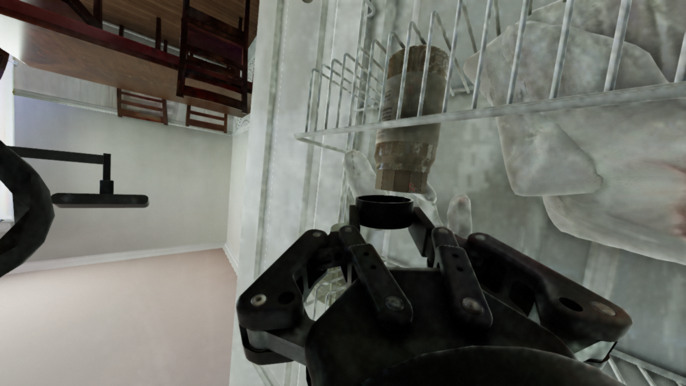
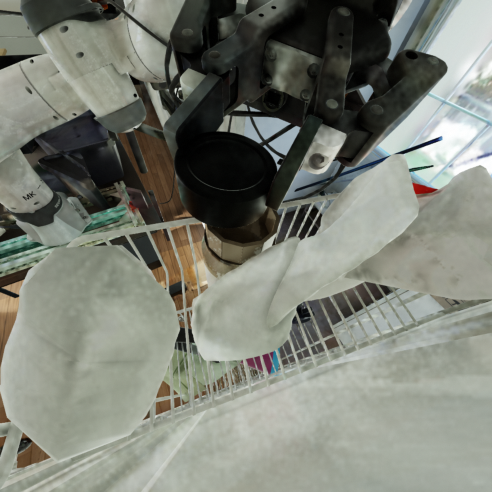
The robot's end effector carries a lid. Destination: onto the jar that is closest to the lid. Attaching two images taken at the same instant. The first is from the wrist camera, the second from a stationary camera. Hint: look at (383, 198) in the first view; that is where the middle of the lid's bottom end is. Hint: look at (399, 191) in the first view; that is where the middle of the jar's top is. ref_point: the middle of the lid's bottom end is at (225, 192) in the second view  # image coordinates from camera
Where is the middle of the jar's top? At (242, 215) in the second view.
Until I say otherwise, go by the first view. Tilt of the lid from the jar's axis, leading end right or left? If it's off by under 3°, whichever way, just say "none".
Left
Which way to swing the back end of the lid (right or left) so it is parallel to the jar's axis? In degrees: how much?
Left, 4.5°
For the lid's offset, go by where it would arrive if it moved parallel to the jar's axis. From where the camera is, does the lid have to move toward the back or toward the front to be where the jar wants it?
back
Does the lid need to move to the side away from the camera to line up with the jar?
Yes
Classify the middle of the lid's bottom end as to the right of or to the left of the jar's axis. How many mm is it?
Left, 11.1 mm
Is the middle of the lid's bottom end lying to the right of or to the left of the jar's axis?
Left
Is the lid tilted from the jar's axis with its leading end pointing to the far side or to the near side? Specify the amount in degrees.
Near side, 3.5°
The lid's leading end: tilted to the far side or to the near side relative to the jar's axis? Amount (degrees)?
Near side, 3.5°
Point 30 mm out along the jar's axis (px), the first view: (394, 228)
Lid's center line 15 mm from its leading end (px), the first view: (383, 217)
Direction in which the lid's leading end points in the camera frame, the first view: [0.01, -0.99, -0.12]
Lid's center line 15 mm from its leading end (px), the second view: (228, 168)
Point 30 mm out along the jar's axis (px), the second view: (249, 163)
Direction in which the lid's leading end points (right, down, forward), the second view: [-0.16, 0.49, 0.86]
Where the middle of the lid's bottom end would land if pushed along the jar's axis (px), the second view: (225, 202)
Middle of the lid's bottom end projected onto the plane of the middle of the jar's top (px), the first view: (384, 190)
